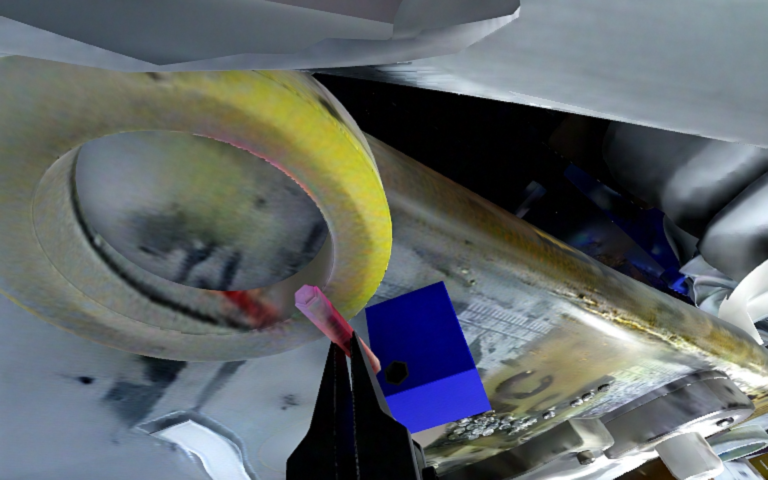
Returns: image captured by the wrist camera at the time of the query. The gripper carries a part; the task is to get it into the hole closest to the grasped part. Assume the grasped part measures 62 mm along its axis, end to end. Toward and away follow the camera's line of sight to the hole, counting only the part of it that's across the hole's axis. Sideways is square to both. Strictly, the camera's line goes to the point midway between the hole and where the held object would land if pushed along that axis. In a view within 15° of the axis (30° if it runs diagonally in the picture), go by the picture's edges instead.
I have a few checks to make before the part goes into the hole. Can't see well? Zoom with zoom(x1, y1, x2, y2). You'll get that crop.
zoom(350, 330, 450, 430)
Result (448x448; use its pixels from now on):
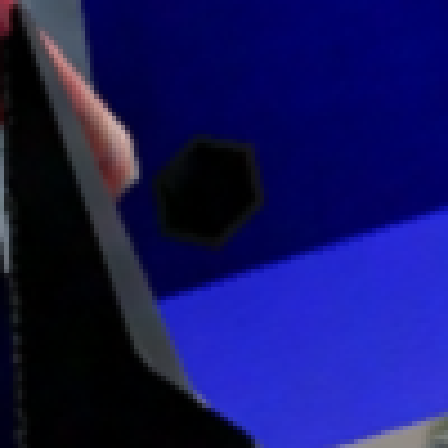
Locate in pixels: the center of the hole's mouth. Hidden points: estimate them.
[207, 190]
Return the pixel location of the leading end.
[103, 169]
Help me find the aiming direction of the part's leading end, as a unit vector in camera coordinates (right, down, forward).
[0.25, 0.58, 0.77]
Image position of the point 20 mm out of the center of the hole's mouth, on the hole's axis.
[128, 84]
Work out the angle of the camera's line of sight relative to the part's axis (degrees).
23°
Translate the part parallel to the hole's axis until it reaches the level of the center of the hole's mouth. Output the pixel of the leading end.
[126, 197]
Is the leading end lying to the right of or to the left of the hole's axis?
left
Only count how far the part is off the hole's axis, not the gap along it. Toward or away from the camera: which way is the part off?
Away from the camera
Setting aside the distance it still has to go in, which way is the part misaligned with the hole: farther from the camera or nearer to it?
Farther
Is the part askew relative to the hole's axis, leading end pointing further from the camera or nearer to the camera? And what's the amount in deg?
further, 10°
